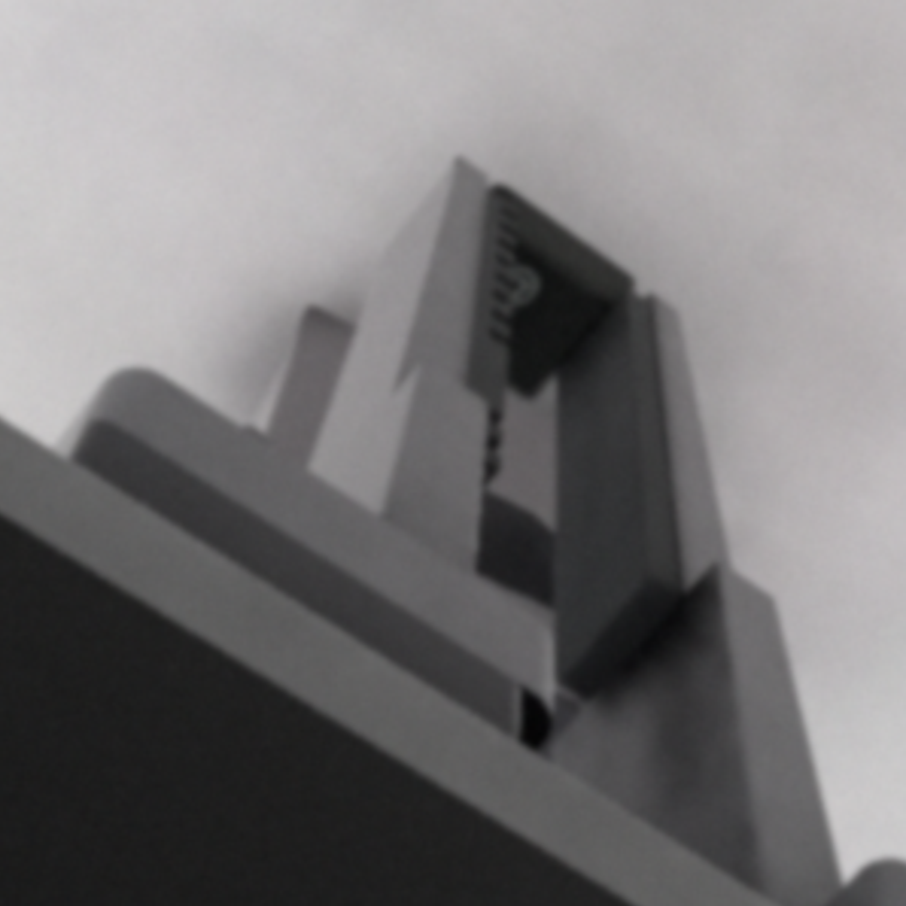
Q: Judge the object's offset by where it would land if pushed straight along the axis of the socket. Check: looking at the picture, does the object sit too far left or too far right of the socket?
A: Too far left
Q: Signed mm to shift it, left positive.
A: -14 mm
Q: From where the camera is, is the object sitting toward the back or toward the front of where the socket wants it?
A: front
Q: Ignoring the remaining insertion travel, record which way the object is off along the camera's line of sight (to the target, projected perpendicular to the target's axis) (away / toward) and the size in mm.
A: Toward, 7 mm
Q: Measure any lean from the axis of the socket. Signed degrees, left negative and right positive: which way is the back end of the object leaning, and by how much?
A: +9.5°
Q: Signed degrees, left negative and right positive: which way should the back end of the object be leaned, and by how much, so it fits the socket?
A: -9.5°
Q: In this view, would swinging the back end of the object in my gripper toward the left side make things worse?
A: No
